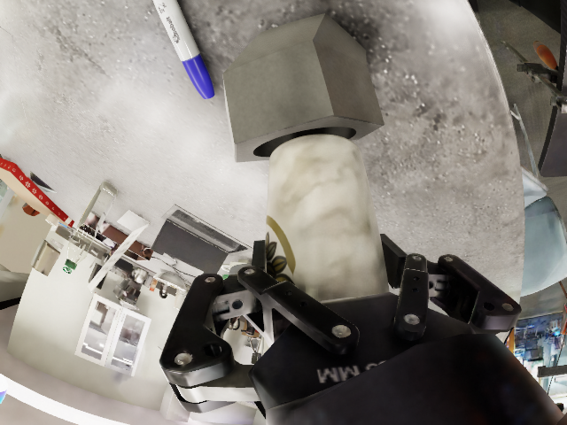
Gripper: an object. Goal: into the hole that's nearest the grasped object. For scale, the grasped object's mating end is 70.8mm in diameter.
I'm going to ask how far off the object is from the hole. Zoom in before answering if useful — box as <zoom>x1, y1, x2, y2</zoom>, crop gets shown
<zoom>180, 20, 480, 320</zoom>
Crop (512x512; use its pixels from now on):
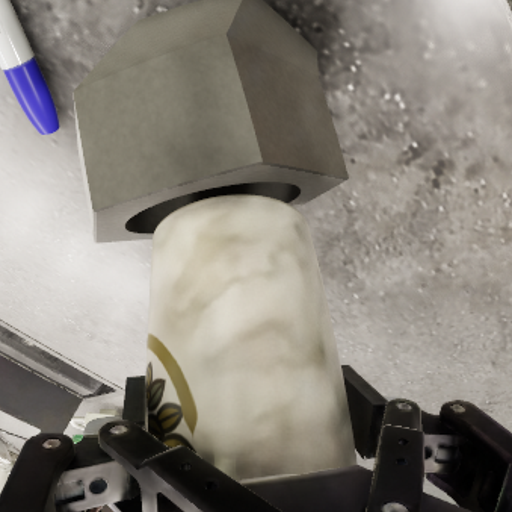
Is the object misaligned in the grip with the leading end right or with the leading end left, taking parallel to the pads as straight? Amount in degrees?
right, 0.3°
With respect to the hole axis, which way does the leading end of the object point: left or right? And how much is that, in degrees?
right, 5.6°
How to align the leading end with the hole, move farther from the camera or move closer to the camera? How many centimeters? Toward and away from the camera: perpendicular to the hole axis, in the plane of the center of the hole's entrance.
Hard to tell from this view: probably between 0.70 cm closer and 0.70 cm farther. A closer look or another angle would help.
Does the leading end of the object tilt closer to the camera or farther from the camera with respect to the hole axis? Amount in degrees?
farther, 18.7°
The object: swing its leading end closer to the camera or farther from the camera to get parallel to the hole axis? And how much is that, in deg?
closer, 18.7°
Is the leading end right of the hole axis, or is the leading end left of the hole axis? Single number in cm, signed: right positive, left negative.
0.50
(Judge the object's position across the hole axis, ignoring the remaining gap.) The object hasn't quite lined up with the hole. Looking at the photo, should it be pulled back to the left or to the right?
It should be pulled back to the left.
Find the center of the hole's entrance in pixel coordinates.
[213, 210]
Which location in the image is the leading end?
[230, 232]
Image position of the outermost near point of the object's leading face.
[225, 192]
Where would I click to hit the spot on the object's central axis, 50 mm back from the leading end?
[241, 349]
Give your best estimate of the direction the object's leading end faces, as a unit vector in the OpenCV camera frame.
[-0.05, -0.96, 0.26]
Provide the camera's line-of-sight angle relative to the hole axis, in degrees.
78.3°
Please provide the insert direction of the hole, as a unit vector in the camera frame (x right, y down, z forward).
[-0.20, -0.98, -0.04]
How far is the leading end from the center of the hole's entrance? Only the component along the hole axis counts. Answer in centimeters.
1.08 cm
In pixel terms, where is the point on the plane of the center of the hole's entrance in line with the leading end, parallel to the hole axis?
[224, 208]
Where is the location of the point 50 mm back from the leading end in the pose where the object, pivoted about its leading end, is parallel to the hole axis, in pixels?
[253, 349]
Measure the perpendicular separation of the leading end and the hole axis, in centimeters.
0.50 cm
